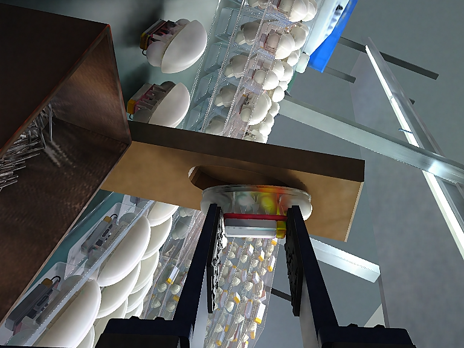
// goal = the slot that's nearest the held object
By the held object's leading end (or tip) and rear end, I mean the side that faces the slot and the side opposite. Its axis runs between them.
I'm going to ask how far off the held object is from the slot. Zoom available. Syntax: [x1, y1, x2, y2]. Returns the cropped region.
[100, 60, 360, 320]
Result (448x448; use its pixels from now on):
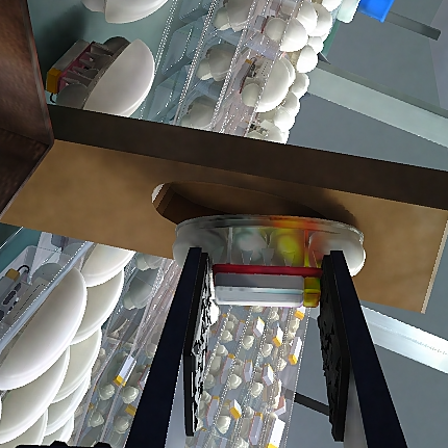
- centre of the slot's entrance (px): (239, 216)
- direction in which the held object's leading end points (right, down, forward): [0.07, -0.78, 0.62]
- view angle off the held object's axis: 55 deg
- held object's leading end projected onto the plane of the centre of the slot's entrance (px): (274, 217)
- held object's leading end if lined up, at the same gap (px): (232, 233)
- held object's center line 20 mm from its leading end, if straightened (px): (252, 278)
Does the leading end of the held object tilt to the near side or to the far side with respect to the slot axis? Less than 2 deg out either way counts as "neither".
near side
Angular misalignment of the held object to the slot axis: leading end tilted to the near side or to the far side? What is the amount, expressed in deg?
near side, 10 deg
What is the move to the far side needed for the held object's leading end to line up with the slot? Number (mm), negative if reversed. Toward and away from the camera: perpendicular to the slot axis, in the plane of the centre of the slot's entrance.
5
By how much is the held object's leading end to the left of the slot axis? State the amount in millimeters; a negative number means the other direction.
-11
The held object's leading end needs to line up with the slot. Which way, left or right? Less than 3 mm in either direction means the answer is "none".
left
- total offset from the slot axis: 12 mm
